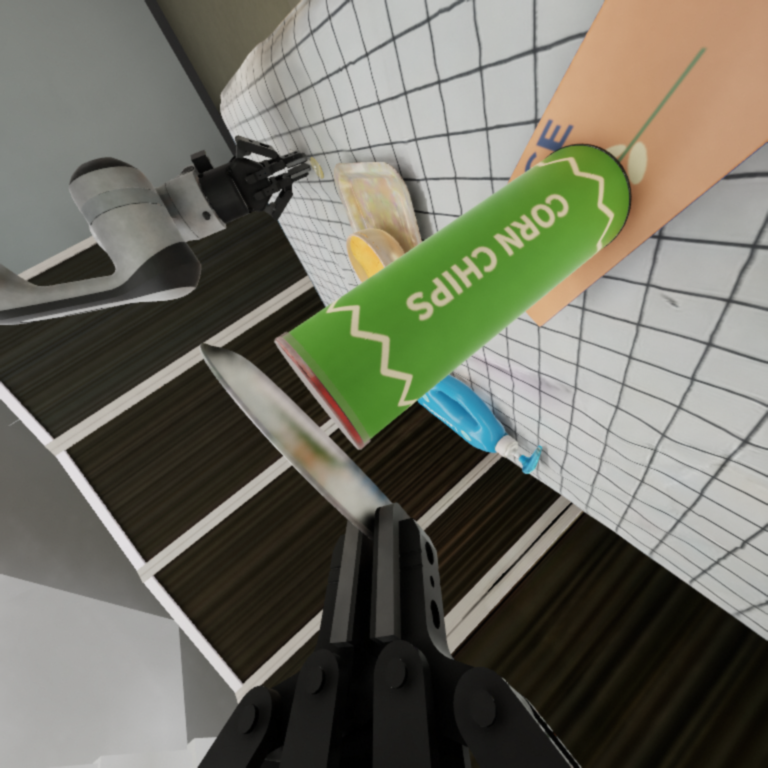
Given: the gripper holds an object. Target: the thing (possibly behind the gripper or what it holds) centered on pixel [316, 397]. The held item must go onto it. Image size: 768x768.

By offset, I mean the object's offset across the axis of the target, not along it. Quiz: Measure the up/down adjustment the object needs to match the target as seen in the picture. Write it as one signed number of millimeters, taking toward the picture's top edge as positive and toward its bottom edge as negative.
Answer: +18.0 mm
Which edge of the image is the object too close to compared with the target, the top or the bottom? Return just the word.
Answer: bottom
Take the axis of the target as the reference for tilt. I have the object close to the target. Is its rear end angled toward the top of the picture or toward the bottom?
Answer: Bottom
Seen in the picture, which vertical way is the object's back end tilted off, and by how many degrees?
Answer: Down, 6°
